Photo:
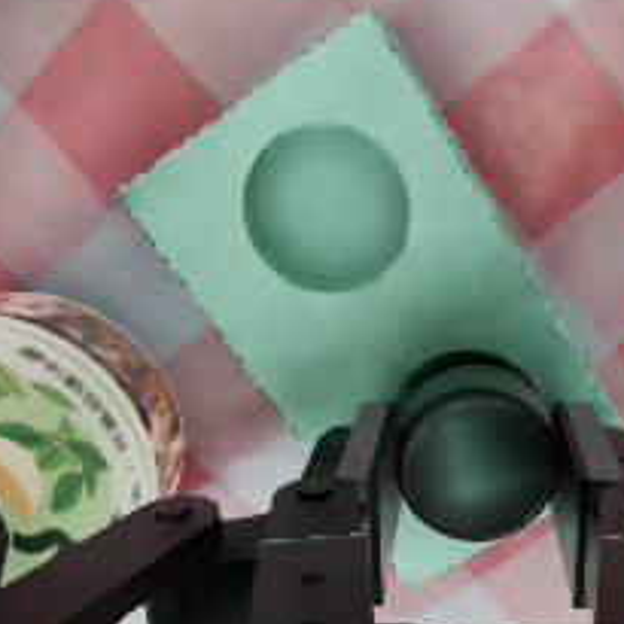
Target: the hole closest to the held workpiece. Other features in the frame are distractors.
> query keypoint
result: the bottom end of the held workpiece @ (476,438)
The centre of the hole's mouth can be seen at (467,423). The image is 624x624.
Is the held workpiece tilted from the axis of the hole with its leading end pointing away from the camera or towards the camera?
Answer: away
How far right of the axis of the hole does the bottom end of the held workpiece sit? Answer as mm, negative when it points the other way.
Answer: 2
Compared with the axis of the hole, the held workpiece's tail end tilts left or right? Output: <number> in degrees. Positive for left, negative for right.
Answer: 0
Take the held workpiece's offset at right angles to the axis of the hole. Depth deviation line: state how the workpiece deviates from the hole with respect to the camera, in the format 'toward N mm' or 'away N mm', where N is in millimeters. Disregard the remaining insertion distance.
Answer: away 2 mm
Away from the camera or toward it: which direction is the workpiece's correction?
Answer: Toward the camera.
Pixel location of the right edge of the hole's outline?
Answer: (545,423)
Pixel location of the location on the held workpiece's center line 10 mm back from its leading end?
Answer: (476,456)
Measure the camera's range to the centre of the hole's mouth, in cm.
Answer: 16.7 cm
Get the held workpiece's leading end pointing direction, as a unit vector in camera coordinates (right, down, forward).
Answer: [0.05, -0.30, 0.95]
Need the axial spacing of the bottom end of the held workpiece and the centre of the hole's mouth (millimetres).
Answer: 3
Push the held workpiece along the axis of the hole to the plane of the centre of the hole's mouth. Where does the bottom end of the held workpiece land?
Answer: (475,432)
